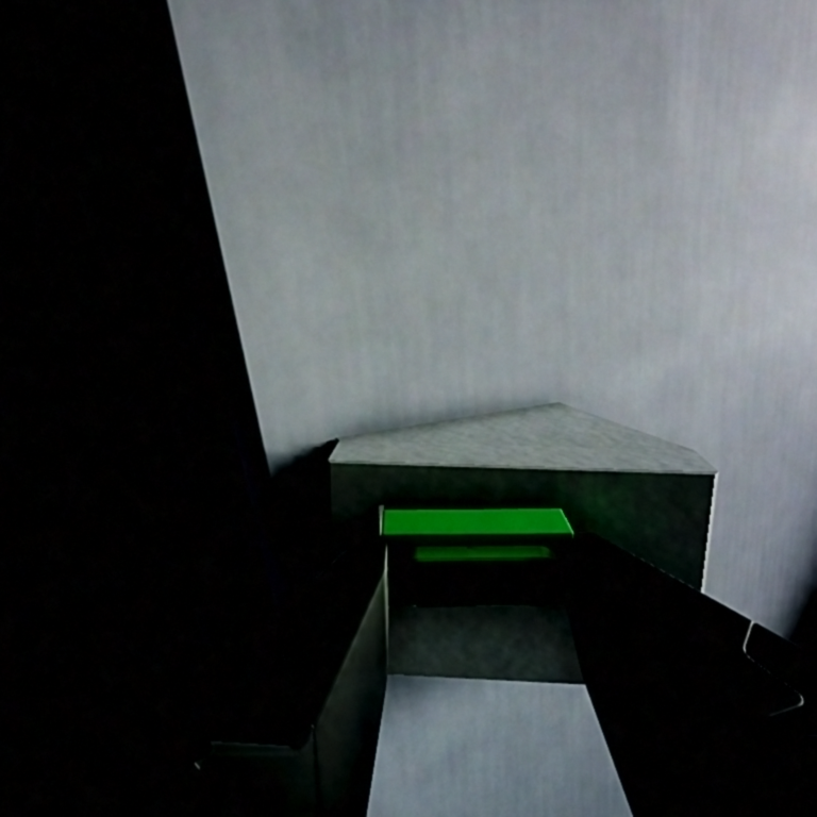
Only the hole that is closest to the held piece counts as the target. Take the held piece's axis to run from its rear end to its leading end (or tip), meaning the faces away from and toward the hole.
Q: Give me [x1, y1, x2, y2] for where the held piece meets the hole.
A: [310, 320, 730, 740]
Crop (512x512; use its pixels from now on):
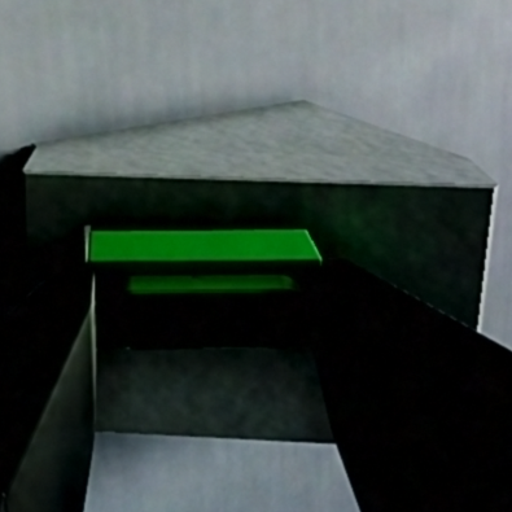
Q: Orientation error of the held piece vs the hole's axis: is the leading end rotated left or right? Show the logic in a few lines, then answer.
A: Leading end at (198,271)
10 mm back along its center line: (206,312)
If it were straight, that would be at (200,305)
The difference has a component of 6.2 px right
At about 8.11 px/mm, that's 6.2 / 8.11 = 0.8 mm
Its rear end leans asin(0.8 / 10) = 5° that way, so its leading end points left
Answer: left
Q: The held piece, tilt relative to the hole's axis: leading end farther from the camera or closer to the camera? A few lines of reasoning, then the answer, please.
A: If it were straight, the held piece would be seen about 24° from end-on
It's seen about 31° from end-on
Its rear end leans 31 - 24 = 7° farther from the camera, so its leading end points closer to the camera
Answer: closer
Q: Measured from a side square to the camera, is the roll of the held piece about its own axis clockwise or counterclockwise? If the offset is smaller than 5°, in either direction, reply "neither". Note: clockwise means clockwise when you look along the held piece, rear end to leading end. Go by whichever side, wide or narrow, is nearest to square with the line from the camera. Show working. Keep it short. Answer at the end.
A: Across its leading end, its midline runs from (90,272) to (307,270)
Square to the camera, that would run from (92,290) to (306,252)
So it's rolled about 11° clockwise
Answer: clockwise
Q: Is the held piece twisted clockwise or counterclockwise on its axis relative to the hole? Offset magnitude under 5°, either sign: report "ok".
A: ok
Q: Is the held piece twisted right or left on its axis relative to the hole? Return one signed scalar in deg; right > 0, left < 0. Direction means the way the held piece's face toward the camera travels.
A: -1
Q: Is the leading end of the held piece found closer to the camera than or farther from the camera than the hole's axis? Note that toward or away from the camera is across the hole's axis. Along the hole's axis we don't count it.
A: closer
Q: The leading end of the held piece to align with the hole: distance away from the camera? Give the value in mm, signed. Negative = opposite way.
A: 5.4
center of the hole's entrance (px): (200,286)
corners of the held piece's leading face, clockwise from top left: (89,229), (310,227), (303,311), (90,312)
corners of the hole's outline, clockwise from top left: (84,225), (322,233), (315,346), (84,336)
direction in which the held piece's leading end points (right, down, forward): [-0.01, -0.33, 0.94]
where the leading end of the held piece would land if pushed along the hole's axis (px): (197,251)
